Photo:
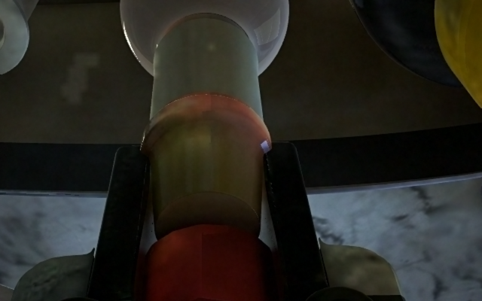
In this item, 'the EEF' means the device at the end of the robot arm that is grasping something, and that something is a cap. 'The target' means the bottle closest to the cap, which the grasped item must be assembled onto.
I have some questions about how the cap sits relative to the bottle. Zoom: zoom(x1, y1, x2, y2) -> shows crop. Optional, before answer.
zoom(110, 121, 290, 301)
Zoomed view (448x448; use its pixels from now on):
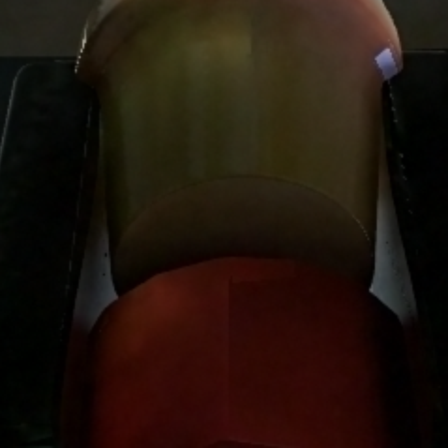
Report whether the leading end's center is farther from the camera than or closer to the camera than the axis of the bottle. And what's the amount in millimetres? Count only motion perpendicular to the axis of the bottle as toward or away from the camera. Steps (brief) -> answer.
Leading end at (247,373), bottle at (243,272)
Gap along the axis ≈ 2.6 mm
Pushed straight on, it lands at (246,345)
Its miss has a component of 72.7 px farther from the camera
Scale that way ≈ 9.69 px/mm
Offset = 72.7 / 9.69 = 7.5 mm
=> Farther, 7.5 mm
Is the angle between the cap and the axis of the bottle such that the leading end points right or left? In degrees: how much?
0 degrees
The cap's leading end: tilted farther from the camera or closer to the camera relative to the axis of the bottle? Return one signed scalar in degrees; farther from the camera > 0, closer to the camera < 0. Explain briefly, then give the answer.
If it were straight, the cap would be seen about 50° from end-on
It's seen about 51° from end-on
Its back end leans 51 - 50 = 1° farther from the camera, so its leading end points closer to the camera
=> -1
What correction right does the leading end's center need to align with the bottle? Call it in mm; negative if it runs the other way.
-0.2
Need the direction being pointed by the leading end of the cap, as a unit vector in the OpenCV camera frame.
[-0.06, -0.62, 0.78]
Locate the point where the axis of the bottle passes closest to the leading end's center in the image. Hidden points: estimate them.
(244,301)
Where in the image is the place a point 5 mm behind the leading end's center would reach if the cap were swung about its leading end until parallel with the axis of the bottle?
(248,431)
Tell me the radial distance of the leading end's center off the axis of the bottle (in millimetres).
7.5 mm
